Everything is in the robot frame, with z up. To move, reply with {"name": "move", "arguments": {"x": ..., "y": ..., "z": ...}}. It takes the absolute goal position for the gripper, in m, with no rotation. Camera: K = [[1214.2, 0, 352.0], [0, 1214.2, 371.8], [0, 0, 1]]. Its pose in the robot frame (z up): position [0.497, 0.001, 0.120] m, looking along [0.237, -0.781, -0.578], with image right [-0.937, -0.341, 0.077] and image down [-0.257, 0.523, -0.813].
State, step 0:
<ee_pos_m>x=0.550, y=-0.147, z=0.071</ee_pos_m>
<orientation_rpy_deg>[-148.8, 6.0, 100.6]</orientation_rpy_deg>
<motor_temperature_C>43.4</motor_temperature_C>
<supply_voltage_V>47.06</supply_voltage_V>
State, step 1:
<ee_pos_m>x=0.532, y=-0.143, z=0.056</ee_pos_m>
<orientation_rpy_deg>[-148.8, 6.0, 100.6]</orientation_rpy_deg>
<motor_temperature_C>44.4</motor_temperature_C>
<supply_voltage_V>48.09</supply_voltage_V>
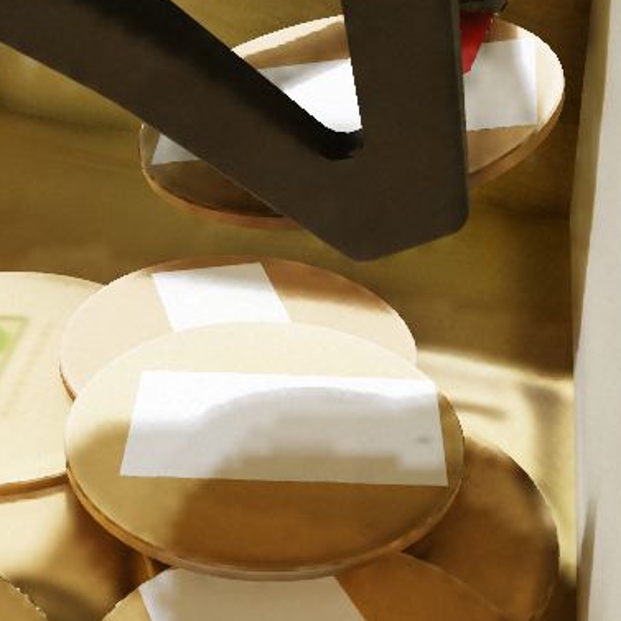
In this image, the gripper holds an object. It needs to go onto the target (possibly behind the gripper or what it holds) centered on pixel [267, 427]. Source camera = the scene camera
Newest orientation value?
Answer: [-148.8, 6.0, 100.6]
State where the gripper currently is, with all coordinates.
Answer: x=0.532, y=-0.143, z=0.056
